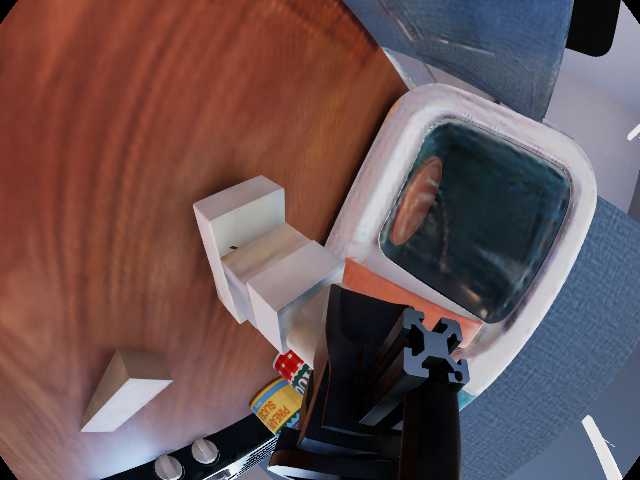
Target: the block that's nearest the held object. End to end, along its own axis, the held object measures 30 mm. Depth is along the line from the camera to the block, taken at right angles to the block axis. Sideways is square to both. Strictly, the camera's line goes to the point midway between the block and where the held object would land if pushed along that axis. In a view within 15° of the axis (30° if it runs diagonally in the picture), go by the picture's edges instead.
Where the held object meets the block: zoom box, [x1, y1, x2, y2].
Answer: [240, 230, 410, 400]
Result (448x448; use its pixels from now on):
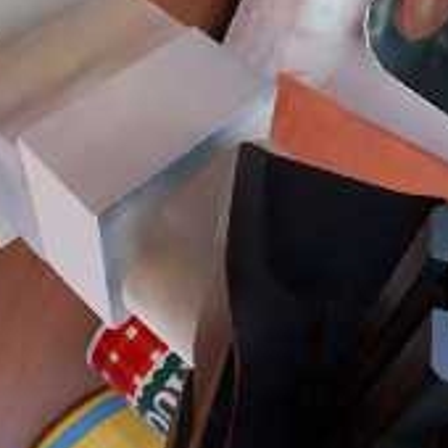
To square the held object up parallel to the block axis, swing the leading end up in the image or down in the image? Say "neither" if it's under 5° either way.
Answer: neither
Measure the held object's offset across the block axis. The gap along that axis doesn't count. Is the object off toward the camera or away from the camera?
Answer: away from the camera
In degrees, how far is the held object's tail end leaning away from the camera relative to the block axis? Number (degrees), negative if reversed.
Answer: 0.6
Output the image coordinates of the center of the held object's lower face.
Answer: (203, 227)
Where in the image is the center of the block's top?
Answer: (191, 218)
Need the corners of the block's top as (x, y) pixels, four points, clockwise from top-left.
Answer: (97, 218), (281, 82), (254, 216), (112, 333)
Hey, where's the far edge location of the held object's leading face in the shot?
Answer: (227, 248)
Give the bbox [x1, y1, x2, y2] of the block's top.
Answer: [97, 82, 281, 333]
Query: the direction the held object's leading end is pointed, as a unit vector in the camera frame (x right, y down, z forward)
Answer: [-0.72, -0.49, 0.49]
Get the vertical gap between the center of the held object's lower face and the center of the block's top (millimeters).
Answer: 1 mm
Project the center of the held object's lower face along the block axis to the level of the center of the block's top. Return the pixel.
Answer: (197, 222)
